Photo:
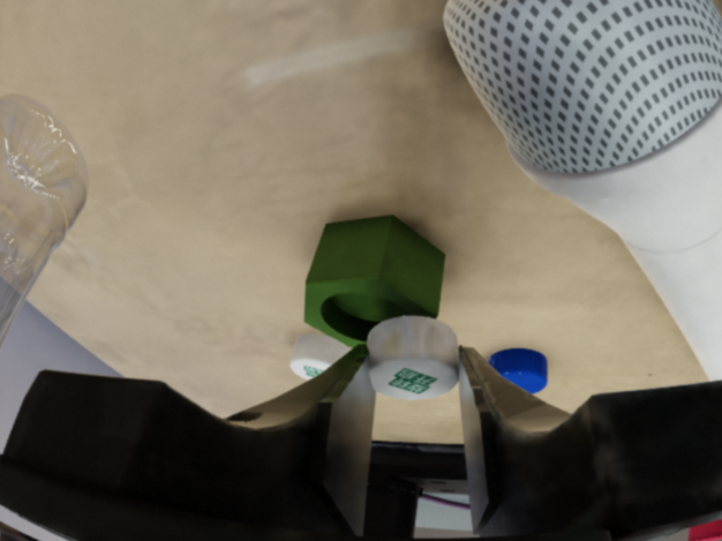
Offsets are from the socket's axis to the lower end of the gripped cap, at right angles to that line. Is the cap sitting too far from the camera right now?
Yes
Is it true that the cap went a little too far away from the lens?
Yes
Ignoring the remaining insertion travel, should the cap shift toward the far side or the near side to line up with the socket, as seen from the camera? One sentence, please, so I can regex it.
It should shift toward the near side.
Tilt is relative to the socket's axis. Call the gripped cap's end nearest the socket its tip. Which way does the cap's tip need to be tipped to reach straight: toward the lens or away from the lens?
Toward the lens, by 5°.
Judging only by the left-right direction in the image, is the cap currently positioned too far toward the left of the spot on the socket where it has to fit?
No
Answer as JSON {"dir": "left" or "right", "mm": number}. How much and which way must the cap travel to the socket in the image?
{"dir": "left", "mm": 16.5}
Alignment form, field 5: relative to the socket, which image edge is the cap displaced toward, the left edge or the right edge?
Right edge
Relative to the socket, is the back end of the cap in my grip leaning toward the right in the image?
Yes
